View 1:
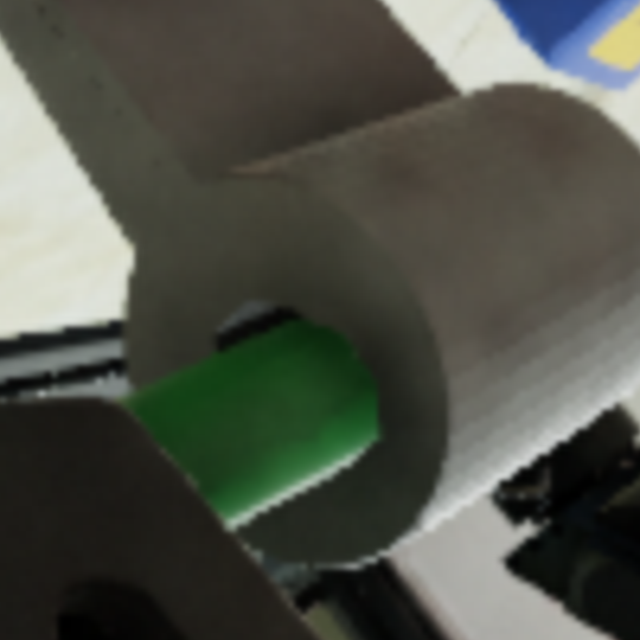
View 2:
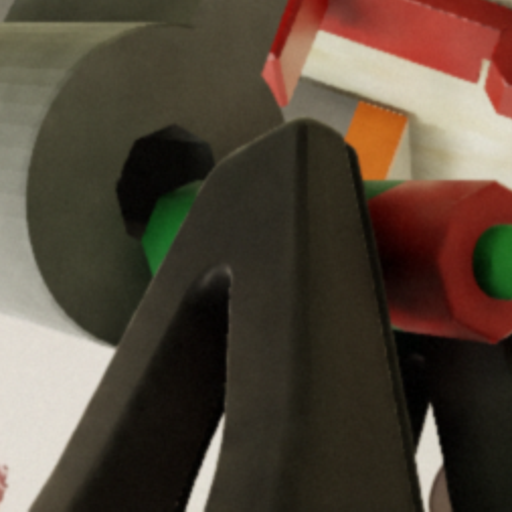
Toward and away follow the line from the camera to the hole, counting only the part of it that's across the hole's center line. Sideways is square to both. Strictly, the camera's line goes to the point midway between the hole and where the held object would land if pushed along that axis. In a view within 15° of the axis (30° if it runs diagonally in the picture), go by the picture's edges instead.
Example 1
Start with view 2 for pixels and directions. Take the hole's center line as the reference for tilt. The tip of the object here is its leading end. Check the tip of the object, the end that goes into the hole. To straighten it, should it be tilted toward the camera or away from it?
Toward the camera
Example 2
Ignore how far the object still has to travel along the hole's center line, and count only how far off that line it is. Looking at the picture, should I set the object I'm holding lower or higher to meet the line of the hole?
higher
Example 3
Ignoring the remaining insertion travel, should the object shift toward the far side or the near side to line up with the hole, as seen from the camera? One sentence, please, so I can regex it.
It should shift toward the near side.
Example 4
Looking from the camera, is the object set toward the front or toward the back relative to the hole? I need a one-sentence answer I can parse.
It is set toward the back.
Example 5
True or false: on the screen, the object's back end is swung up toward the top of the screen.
True
